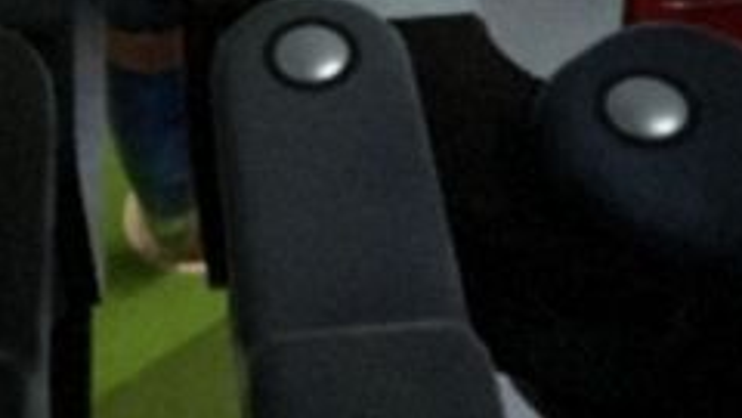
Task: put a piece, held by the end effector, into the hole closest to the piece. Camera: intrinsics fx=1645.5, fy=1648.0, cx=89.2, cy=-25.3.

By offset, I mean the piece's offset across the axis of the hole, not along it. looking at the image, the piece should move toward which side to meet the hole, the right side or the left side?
the right side
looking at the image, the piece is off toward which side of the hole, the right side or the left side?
the left side
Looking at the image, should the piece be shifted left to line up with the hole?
No
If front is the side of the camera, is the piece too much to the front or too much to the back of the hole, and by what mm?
Too much to the front, 6.0 mm.
